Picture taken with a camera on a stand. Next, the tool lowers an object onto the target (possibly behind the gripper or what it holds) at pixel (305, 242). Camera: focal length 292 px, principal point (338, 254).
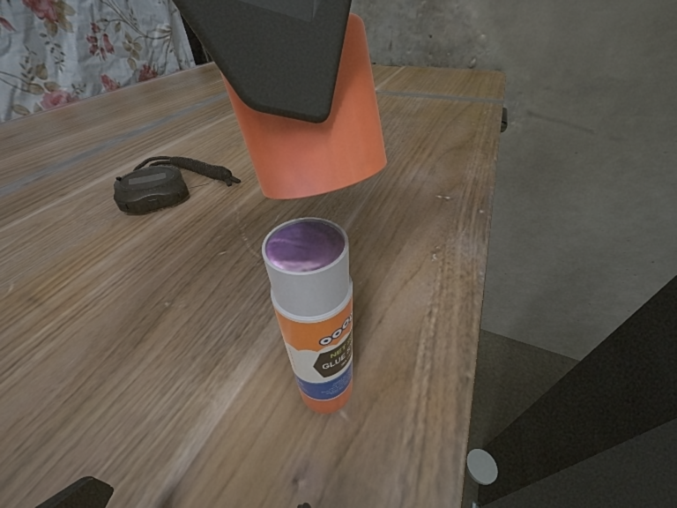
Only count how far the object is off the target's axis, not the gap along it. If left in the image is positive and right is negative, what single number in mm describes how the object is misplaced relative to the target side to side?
-6 mm
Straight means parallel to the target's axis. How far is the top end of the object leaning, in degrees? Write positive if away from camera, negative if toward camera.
+15°
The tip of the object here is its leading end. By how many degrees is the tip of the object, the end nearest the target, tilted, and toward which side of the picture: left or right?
10° to the right
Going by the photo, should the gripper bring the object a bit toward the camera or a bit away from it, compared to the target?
A bit away from the camera, 6 mm.
